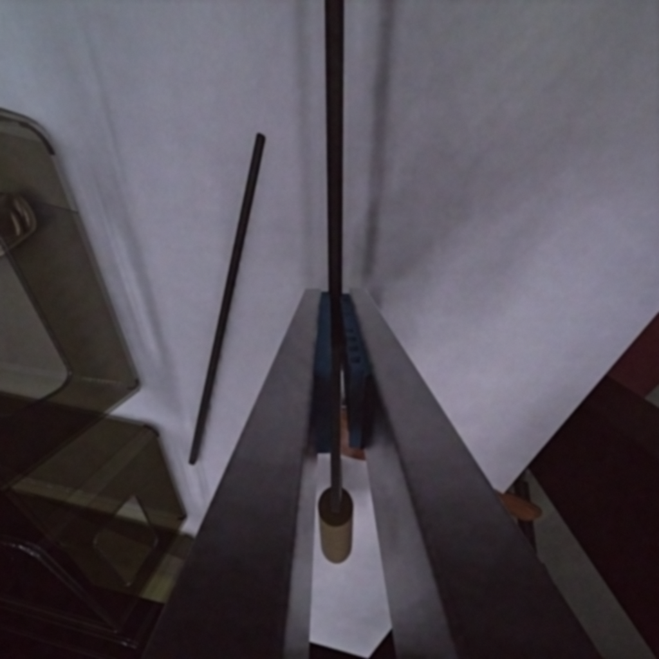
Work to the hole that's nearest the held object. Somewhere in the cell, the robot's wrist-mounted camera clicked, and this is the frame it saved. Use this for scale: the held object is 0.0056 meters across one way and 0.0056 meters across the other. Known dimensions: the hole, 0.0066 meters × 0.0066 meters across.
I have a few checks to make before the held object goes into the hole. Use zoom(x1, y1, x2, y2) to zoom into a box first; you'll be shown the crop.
zoom(280, 450, 380, 550)
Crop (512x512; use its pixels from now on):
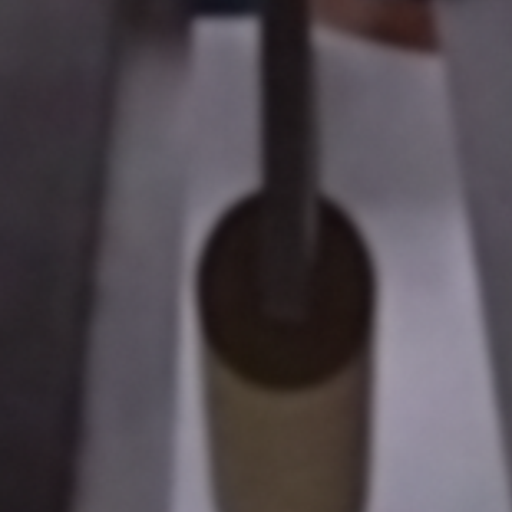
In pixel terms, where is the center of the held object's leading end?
[287, 292]
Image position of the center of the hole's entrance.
[285, 280]
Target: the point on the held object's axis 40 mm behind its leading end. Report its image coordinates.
[287, 86]
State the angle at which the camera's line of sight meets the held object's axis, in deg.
25 deg
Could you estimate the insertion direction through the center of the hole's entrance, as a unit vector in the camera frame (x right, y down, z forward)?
[0.02, 0.90, 0.43]
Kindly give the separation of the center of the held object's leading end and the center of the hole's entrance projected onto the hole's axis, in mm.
2 mm
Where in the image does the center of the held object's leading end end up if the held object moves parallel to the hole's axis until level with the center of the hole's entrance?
[287, 300]
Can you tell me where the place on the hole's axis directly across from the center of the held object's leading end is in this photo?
[285, 272]
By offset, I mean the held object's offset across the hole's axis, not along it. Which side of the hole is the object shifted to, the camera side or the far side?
The camera side, 2 mm.
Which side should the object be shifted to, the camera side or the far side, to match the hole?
The far side, 2 mm.
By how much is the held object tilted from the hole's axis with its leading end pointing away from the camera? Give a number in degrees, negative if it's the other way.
1
